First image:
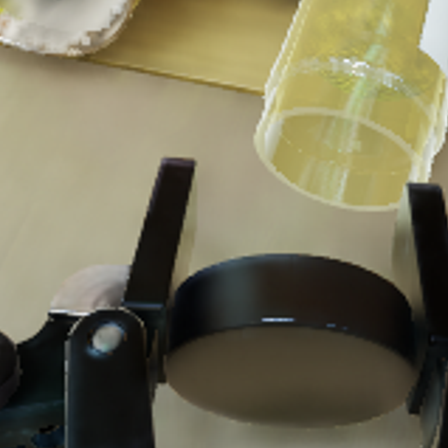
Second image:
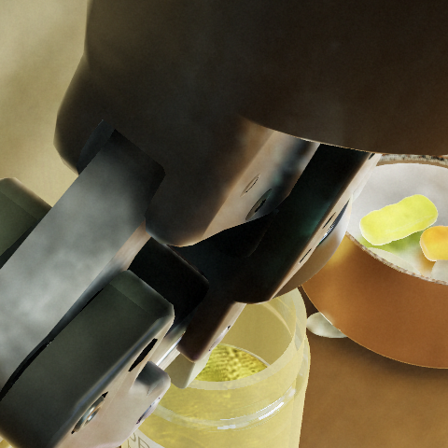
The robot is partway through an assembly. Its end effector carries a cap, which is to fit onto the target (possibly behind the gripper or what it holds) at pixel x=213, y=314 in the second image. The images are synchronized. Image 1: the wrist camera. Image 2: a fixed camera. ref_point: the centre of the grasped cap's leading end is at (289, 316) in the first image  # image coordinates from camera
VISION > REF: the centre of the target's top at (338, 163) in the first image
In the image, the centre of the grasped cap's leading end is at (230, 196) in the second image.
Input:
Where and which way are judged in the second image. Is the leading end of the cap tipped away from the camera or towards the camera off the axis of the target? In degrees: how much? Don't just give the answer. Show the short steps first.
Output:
If it were straight, the cap would be seen about 45° from end-on
It's seen about 28° from end-on
Its rear end leans 45 - 28 = 17° towards the camera, so its leading end points away from the camera
Answer: Away, 17°
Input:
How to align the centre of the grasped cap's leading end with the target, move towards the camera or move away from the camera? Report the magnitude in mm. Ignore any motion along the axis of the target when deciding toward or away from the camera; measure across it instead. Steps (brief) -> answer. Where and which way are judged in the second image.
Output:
The second image: leading end at (230, 196), target at (213, 314)
The first image: leading end at (289, 316), target at (338, 163)
Let g be the gap along the axis, d the offset away from the second image's camera, and s the offset to the right in the second image
s ≈ 2.5 mm
In the second image it looks 21.9 mm out along the axis: 0.63 g + 0.78 d - 0.01 s = 21.9
In the first image it looks -0.7 mm across the axis (right is positive): -0.76 d - 0.64 s = -0.7
Solving: g = 36.3 mm, d = -1.2 mm
Answer: Away, 1.2 mm
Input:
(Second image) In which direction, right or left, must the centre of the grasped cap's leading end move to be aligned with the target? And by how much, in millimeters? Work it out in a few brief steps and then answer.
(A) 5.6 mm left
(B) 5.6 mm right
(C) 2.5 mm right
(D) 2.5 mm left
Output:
Leading end at (230, 196), target at (213, 314)
Gap along the axis ≈ 36.3 mm
Pushed straight on, it lands at (225, 319)
Its miss has a component of 12.1 px right
Scale that way ≈ 4.84 px/mm
Offset = 12.1 / 4.84 = 2.5 mm
Answer: D
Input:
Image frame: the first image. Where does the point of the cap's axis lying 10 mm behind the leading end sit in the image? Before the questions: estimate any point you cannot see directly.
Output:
(288, 371)
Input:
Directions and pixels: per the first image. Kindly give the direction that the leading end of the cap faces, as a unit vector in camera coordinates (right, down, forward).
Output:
[0.06, -0.69, 0.72]
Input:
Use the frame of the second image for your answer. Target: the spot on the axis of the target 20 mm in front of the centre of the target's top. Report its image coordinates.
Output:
(215, 250)
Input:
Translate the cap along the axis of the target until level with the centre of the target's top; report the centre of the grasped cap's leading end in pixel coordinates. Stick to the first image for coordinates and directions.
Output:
(337, 155)
